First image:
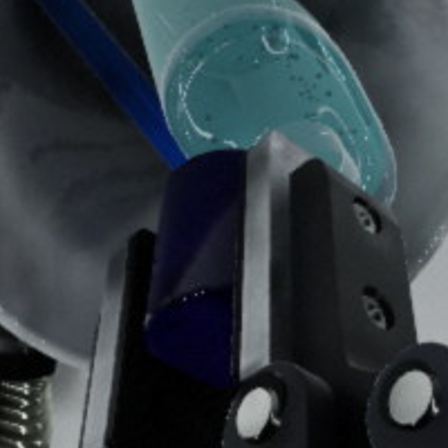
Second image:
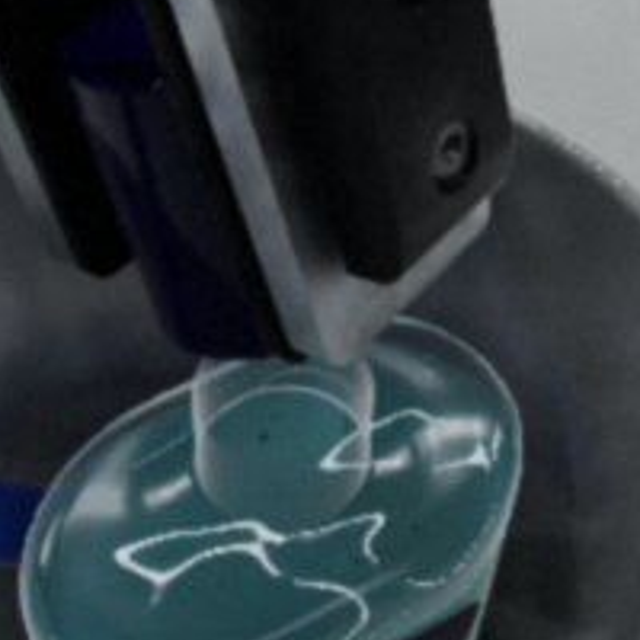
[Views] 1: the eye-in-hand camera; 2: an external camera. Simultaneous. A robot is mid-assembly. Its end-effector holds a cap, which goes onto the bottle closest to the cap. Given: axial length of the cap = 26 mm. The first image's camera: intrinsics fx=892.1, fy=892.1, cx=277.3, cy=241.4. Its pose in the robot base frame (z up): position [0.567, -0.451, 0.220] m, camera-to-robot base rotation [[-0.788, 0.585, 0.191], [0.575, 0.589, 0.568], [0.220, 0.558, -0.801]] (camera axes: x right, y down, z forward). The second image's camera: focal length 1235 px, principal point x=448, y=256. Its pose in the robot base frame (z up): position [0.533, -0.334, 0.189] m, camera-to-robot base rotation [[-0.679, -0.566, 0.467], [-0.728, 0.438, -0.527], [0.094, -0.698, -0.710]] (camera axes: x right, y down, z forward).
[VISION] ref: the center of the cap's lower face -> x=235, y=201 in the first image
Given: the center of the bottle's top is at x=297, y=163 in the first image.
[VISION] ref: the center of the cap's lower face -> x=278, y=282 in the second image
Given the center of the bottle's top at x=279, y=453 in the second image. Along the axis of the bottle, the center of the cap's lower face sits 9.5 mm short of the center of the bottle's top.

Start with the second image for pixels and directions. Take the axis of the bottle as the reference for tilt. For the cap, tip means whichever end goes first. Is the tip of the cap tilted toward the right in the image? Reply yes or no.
yes
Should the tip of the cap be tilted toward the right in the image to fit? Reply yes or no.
no
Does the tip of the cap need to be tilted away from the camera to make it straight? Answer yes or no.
yes
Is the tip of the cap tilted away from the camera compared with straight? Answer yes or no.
no
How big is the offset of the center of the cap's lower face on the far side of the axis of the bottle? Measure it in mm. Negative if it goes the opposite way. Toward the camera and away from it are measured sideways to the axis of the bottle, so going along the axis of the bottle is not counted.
12.0
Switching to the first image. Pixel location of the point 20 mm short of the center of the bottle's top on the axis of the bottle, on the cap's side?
x=330, y=230
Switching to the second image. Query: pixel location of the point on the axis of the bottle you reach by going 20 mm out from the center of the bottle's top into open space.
x=279, y=303
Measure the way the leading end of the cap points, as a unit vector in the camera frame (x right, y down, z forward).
[0.17, 0.81, 0.56]
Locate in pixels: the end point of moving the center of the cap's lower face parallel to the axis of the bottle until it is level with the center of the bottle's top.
x=279, y=350
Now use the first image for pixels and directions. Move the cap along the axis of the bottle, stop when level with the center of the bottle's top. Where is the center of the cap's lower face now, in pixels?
x=225, y=170
